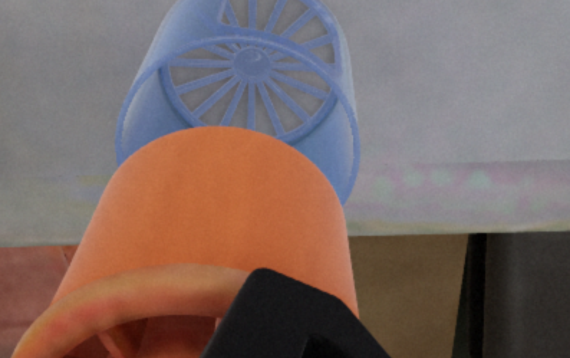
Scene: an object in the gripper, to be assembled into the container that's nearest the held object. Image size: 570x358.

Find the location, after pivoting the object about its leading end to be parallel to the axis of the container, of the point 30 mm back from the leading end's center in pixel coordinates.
(206, 331)
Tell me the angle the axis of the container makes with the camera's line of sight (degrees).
27.7°
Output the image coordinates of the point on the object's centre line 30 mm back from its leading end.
(208, 333)
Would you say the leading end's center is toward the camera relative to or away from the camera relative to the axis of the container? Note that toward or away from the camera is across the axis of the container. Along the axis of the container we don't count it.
Away
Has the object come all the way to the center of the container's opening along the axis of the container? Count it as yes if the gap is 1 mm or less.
No
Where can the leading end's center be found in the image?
(222, 236)
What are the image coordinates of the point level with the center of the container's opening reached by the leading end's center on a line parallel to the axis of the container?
(234, 160)
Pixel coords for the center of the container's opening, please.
(237, 152)
